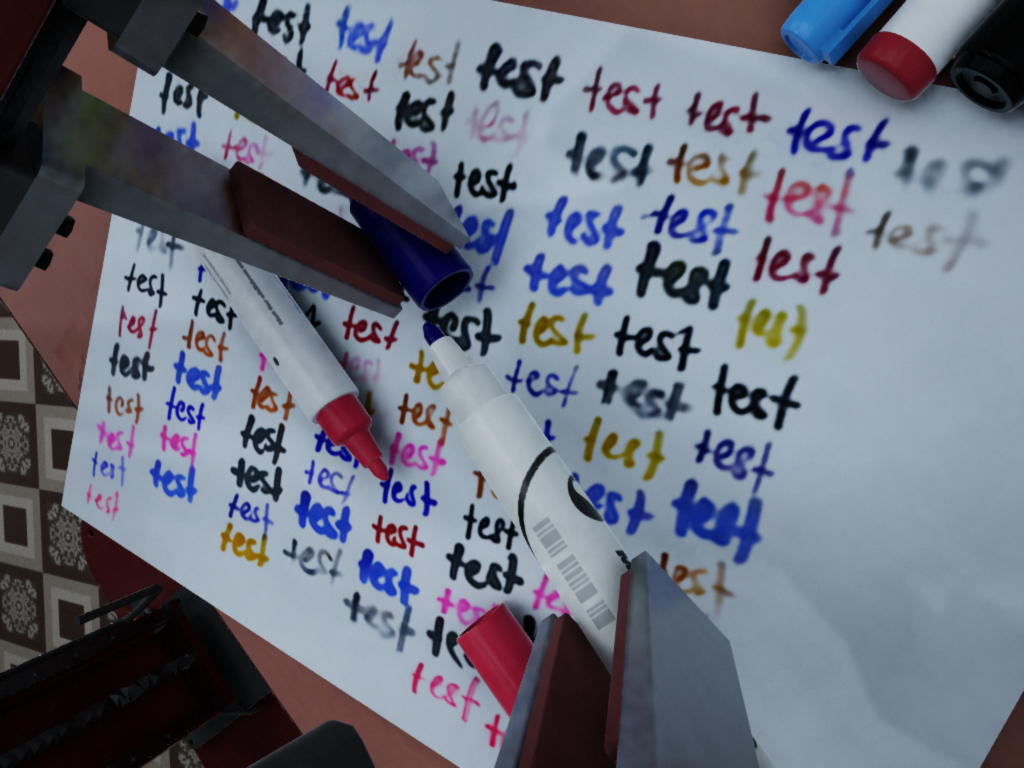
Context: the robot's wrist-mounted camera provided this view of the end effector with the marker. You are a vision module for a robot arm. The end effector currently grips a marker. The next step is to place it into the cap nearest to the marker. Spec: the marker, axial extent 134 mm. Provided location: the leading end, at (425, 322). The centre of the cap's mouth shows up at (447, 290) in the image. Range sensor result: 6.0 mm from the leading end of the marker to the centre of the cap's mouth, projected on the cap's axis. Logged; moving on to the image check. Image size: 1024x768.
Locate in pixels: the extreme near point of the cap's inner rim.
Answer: (441, 281)

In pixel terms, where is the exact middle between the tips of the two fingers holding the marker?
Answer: (632, 634)

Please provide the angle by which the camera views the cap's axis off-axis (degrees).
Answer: 68

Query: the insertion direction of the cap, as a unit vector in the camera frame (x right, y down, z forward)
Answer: [-0.59, -0.78, 0.20]

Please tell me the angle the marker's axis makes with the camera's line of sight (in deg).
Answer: 64

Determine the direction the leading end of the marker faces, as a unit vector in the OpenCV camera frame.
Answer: [-0.54, -0.78, 0.30]

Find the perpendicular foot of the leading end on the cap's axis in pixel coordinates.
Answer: (461, 308)

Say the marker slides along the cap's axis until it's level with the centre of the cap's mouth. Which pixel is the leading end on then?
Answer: (410, 302)

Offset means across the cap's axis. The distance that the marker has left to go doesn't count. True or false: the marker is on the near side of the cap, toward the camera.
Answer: True

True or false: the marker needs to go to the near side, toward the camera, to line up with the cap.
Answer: False

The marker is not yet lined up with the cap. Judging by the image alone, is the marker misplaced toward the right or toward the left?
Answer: Toward the left

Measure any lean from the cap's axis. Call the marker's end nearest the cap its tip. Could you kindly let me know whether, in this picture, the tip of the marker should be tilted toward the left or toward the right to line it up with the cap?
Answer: The tip should be tilted toward the left.

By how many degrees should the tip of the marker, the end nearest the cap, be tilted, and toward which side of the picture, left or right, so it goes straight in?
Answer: 2° to the left

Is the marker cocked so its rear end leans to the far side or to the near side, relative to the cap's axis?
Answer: near side

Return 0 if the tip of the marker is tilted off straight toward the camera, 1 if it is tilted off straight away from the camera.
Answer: 1
